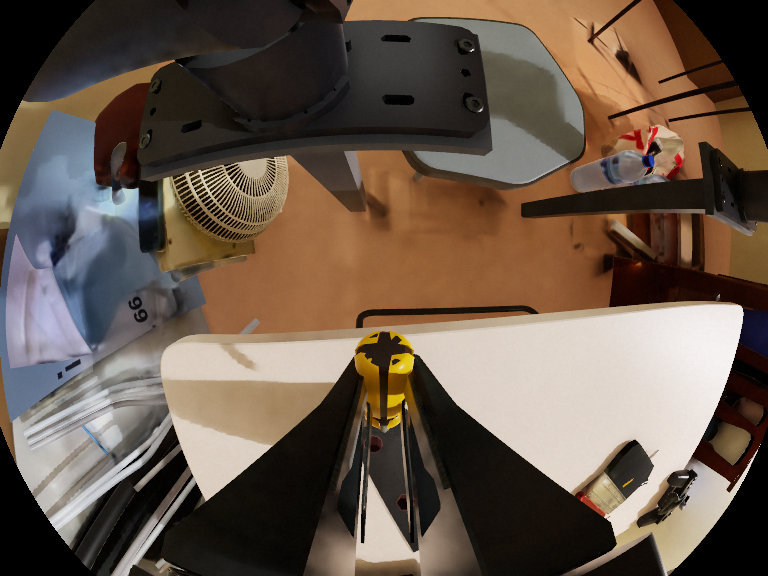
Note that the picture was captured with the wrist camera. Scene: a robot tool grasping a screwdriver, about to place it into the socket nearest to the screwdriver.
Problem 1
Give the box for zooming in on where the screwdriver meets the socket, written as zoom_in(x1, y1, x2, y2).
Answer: zoom_in(330, 380, 430, 480)
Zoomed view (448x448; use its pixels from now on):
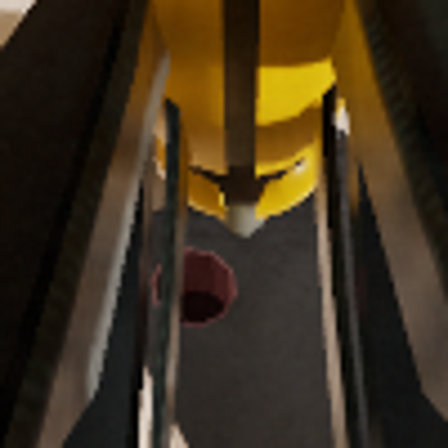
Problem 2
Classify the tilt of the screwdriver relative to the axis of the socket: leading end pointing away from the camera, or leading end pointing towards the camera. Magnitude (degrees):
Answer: Away, 2°
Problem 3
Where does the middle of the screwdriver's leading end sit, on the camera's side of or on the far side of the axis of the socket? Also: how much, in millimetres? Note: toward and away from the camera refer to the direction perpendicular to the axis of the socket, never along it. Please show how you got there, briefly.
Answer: Leading end at (242, 222), socket at (193, 287)
Gap along the axis ≈ 7.4 mm
Pushed straight in, it lands at (242, 243)
Its miss has a component of 41.7 px away from the camera
Scale that way ≈ 7.97 px/mm
Offset = 41.7 / 7.97 = 5.2 mm
So: Far side, 5.2 mm
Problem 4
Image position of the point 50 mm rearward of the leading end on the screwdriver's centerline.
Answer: (239, 19)
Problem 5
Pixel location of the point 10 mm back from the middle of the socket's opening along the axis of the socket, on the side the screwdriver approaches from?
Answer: (190, 260)
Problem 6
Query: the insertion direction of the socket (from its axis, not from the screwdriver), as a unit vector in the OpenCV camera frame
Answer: [0.00, 0.76, 0.65]
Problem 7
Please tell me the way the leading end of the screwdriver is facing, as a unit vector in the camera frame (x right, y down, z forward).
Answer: [0.00, 0.73, 0.68]
